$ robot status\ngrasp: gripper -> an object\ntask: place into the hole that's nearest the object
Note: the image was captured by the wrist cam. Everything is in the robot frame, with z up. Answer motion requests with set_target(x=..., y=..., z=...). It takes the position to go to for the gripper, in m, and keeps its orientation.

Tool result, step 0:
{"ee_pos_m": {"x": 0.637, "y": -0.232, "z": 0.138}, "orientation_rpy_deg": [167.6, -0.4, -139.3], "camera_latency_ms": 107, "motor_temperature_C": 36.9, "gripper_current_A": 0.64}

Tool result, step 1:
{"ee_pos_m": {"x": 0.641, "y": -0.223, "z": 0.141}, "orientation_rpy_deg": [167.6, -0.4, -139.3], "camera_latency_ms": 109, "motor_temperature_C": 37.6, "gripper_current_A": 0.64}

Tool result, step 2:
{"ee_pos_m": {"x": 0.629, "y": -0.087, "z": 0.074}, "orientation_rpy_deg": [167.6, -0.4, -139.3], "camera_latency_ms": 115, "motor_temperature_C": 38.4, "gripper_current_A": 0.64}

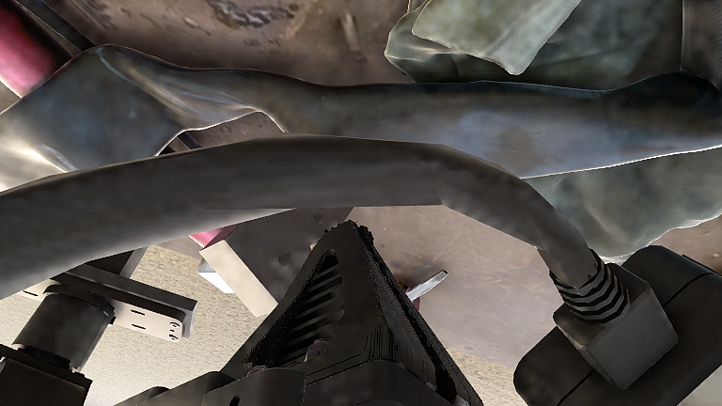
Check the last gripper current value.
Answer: 0.64 A

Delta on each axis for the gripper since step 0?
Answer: {"x": -0.008, "y": 0.145, "z": -0.064}
